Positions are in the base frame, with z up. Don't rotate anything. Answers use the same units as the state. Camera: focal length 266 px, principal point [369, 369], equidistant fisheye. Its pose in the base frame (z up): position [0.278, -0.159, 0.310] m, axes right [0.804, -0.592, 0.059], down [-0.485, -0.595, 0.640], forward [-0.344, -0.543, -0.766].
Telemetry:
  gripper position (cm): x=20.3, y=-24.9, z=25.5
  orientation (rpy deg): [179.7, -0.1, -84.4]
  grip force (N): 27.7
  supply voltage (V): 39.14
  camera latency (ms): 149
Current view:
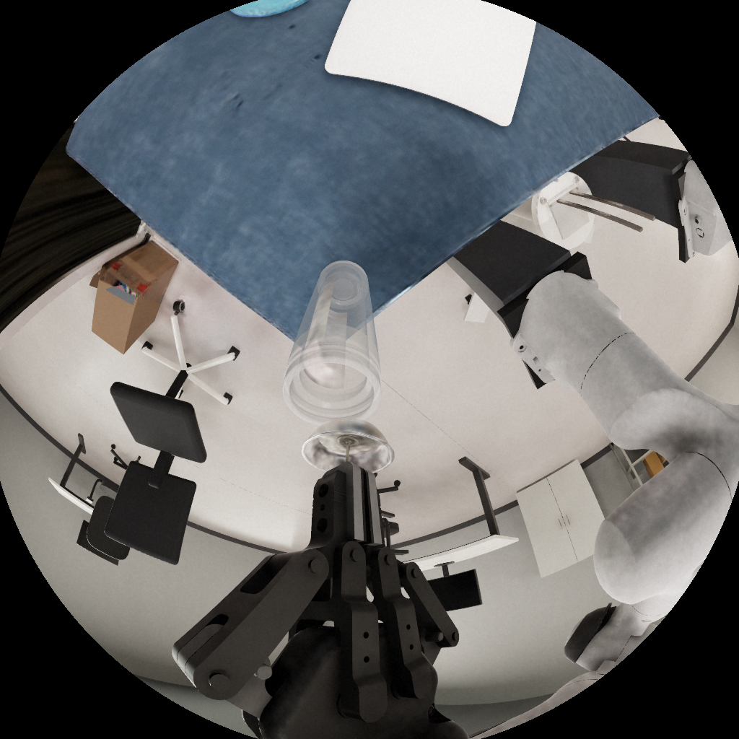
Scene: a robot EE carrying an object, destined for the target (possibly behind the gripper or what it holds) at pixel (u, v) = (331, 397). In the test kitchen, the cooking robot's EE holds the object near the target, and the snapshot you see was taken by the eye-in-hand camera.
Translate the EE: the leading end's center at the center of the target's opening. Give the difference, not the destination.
x=-1.0, y=0.5, z=-2.9
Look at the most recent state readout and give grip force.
27.7 N
